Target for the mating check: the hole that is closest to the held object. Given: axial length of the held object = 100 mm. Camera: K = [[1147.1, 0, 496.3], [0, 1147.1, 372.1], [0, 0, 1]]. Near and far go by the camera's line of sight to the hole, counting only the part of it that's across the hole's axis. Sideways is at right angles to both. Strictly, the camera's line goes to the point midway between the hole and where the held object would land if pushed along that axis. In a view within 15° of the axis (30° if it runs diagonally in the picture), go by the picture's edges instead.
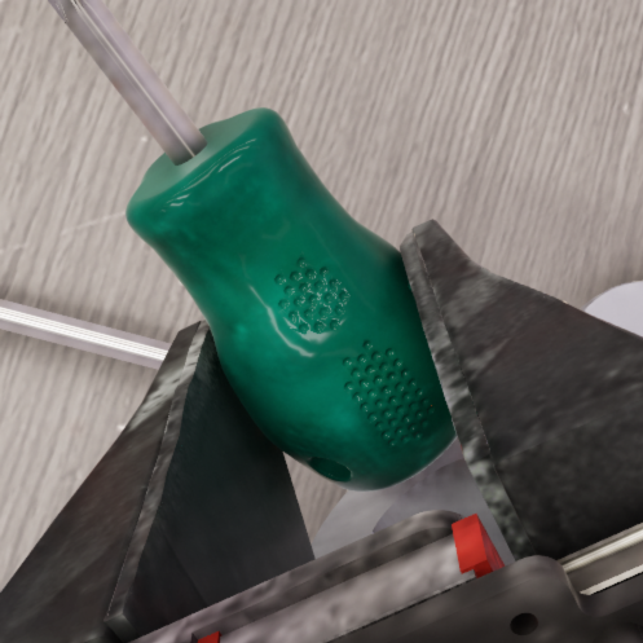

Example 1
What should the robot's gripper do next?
Swing the held object's back end 3 degrees to the right and 3 degrees nearer to the camera, pivoting on its leading end. Shift the held object 2 mm to the left and 3 mm nearer to the camera. Then guide it straight in.
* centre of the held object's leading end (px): [409, 441]
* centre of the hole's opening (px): [453, 528]
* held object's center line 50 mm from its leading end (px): [231, 206]
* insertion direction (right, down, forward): [0.43, 0.73, 0.53]
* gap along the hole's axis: 18 mm
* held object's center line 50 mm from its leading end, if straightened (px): [248, 201]
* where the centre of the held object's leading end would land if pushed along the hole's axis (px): [456, 511]
